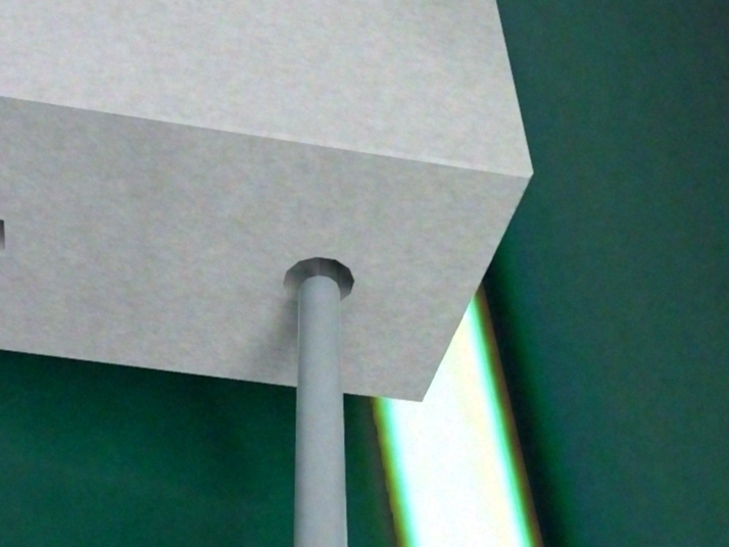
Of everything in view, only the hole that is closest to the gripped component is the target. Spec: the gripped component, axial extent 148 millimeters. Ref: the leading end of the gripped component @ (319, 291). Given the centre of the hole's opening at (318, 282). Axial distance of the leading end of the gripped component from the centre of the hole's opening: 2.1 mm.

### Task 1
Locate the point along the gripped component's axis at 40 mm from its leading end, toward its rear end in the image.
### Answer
(320, 466)

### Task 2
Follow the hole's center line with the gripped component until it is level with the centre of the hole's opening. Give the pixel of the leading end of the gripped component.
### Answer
(319, 282)

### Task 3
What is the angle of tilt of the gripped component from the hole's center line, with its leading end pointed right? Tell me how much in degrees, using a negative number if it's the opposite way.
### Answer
0

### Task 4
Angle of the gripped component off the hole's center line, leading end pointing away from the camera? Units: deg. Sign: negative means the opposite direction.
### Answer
8

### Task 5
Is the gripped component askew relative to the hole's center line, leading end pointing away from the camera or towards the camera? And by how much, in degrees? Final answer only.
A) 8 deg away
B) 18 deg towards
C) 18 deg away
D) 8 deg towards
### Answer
A
